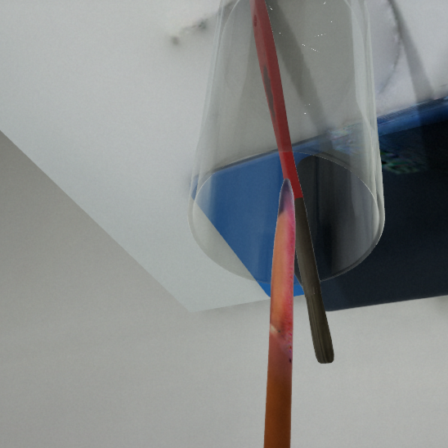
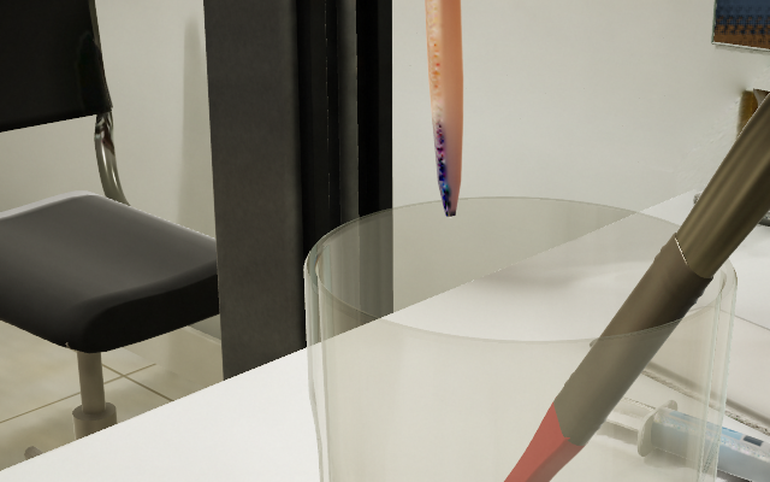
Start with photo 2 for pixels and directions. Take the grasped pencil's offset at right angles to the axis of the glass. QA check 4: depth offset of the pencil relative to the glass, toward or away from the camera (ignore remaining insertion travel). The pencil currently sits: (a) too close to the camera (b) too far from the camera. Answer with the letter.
b
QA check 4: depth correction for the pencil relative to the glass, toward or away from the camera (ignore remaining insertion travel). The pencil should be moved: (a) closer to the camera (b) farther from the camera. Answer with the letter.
a
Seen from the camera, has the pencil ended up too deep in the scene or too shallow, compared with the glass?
Too deep
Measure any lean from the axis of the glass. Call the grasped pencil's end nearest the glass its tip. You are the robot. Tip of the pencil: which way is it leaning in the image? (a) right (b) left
a
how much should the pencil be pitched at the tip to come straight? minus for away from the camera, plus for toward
-4°
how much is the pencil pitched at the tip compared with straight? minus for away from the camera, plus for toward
+4°
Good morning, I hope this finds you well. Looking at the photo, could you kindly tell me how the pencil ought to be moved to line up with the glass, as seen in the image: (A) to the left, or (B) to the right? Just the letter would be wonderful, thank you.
B
